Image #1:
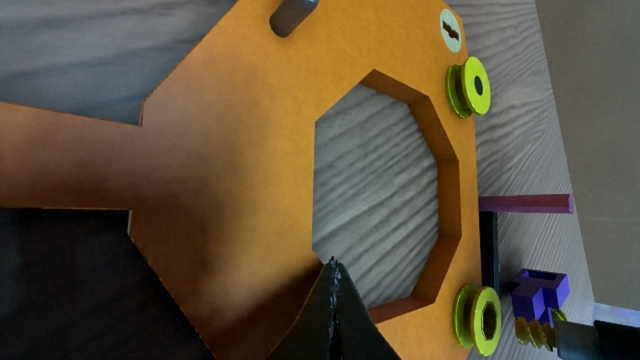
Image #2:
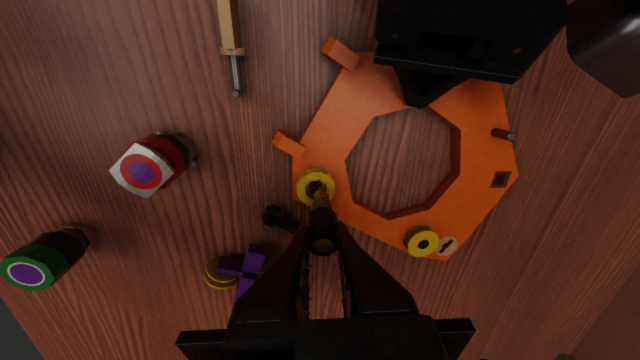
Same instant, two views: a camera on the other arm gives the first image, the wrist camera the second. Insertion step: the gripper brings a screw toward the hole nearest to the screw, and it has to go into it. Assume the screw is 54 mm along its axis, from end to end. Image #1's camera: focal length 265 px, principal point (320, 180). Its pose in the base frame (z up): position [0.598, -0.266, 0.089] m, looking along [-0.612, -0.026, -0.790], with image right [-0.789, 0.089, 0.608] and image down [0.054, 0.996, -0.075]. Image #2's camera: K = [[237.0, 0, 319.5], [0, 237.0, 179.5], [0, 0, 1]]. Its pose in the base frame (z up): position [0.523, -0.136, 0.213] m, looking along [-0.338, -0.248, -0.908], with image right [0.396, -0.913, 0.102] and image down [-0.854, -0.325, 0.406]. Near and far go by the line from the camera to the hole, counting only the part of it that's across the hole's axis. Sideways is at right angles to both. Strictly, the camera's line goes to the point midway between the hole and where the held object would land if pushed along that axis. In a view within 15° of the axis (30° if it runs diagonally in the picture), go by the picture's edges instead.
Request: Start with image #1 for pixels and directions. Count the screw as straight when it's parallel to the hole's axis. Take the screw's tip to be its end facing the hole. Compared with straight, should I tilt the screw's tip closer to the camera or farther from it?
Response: Farther from the camera.
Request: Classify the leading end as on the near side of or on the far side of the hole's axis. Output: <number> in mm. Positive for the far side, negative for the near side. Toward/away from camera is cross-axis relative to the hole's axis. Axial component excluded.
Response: -4.2
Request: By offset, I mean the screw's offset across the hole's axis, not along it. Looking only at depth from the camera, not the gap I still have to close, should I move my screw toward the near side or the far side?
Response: Toward the far side.
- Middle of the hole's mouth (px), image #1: (490, 320)
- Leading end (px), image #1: (515, 329)
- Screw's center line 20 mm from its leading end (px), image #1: (572, 341)
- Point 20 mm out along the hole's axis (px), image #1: (537, 335)
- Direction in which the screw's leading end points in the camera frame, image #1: [-0.76, 0.08, 0.64]
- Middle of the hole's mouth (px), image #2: (316, 190)
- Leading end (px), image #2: (321, 193)
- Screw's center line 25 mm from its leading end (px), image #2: (322, 214)
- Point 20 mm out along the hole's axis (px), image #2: (318, 201)
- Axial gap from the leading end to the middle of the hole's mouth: 12.7 mm
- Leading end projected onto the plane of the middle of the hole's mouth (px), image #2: (319, 187)
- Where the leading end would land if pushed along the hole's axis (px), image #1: (486, 320)
